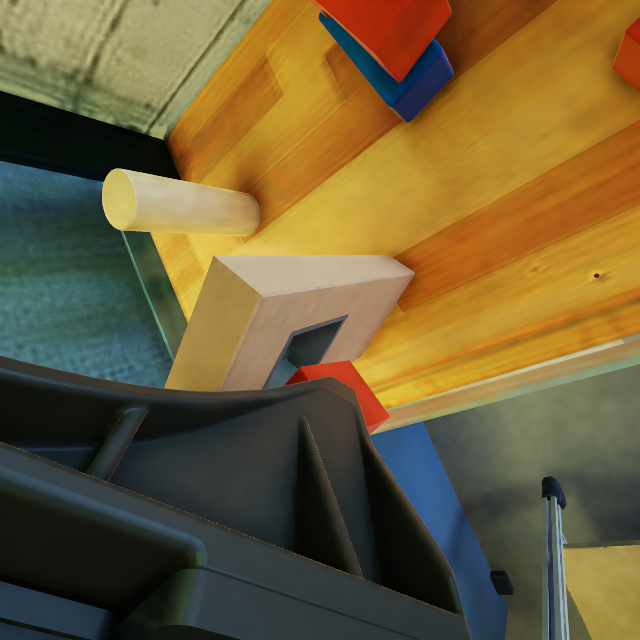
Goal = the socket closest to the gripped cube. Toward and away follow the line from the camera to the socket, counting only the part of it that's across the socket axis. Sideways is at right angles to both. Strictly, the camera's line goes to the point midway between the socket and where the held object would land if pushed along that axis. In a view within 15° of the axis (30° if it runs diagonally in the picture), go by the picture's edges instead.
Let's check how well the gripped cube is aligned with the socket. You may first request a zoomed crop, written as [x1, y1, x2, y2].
[180, 270, 410, 500]
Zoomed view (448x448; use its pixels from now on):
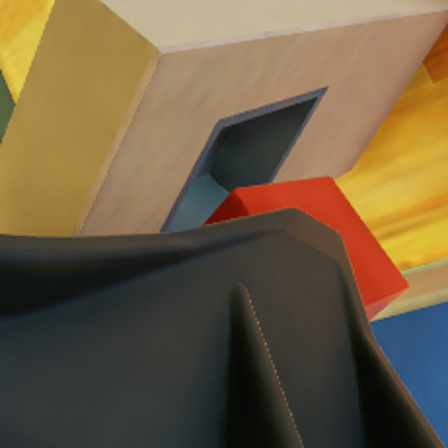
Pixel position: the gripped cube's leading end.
(244, 224)
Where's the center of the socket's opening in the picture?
(238, 176)
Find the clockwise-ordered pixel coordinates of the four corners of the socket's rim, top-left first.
(221, 128), (318, 96), (250, 211), (147, 267)
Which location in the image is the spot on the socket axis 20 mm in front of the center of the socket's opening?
(314, 242)
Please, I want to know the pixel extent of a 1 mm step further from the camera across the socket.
1.6
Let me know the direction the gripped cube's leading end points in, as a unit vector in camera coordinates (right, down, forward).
[-0.54, -0.73, 0.42]
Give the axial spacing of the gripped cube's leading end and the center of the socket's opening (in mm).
6 mm
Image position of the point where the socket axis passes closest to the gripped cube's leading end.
(259, 195)
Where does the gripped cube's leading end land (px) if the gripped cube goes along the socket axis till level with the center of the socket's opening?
(224, 206)
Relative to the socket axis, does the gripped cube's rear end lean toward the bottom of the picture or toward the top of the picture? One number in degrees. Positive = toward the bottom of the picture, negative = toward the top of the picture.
14
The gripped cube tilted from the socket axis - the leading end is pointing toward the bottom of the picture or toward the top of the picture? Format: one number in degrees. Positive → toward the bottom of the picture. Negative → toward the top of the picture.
-14
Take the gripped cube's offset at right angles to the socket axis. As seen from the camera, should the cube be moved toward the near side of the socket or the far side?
near
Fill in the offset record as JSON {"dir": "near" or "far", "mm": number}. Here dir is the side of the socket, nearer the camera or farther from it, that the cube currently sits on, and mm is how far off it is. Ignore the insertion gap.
{"dir": "far", "mm": 6}
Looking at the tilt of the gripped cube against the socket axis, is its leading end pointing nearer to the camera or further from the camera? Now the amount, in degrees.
Further, 4 degrees
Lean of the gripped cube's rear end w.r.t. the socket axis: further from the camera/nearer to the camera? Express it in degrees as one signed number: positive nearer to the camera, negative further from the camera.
4
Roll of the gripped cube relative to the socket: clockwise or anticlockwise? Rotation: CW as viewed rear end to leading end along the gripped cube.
Clockwise
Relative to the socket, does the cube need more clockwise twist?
No.
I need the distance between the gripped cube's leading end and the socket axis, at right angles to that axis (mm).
9 mm
